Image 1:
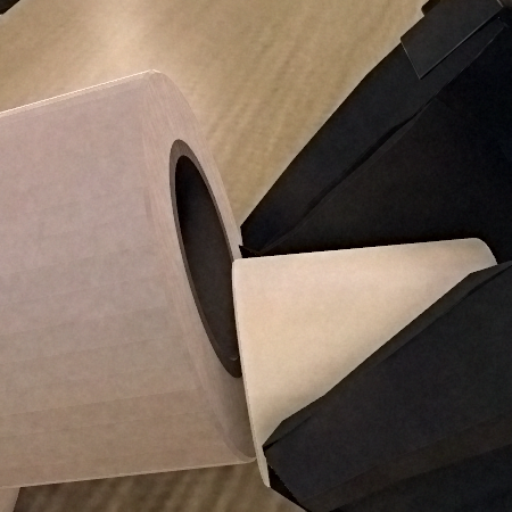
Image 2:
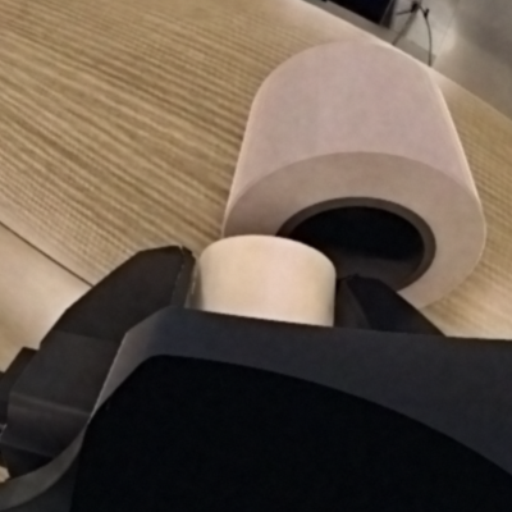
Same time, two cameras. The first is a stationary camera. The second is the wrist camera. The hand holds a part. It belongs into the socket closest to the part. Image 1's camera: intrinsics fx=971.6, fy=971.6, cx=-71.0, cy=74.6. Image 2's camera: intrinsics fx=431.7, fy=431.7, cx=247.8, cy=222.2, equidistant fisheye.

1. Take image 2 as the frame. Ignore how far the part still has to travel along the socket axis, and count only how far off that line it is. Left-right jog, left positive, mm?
-18 mm
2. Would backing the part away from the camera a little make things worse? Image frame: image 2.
Yes
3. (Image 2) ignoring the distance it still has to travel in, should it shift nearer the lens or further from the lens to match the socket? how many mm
nearer the lens, 2 mm
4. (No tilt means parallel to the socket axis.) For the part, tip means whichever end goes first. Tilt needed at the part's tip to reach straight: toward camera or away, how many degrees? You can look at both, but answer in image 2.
Away, 9°
